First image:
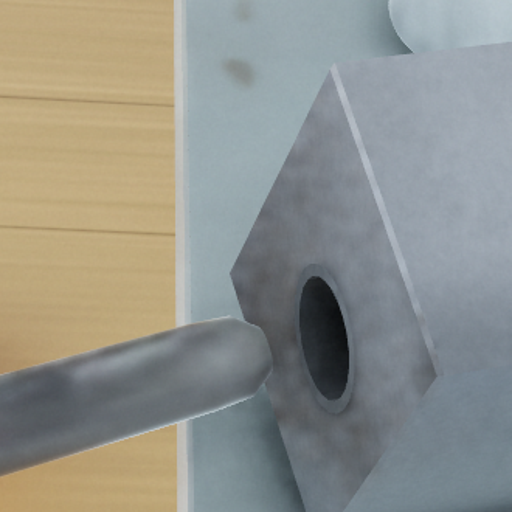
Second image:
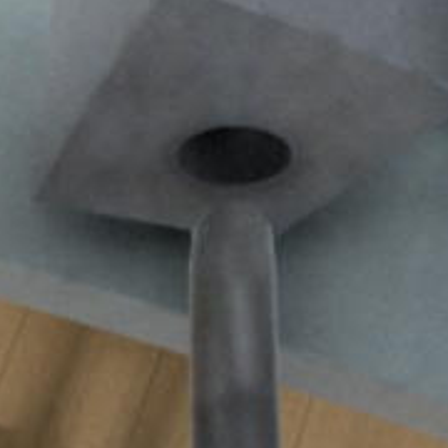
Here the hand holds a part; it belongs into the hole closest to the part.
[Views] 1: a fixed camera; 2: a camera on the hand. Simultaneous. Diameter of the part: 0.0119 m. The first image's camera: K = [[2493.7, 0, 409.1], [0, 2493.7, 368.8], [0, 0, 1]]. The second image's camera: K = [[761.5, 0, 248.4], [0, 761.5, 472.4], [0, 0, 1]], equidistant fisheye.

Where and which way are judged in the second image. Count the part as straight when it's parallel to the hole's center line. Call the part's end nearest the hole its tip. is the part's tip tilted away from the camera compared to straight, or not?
no

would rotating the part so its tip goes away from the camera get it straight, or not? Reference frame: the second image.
yes

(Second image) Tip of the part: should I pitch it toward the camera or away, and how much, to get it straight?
Away, 8.3°
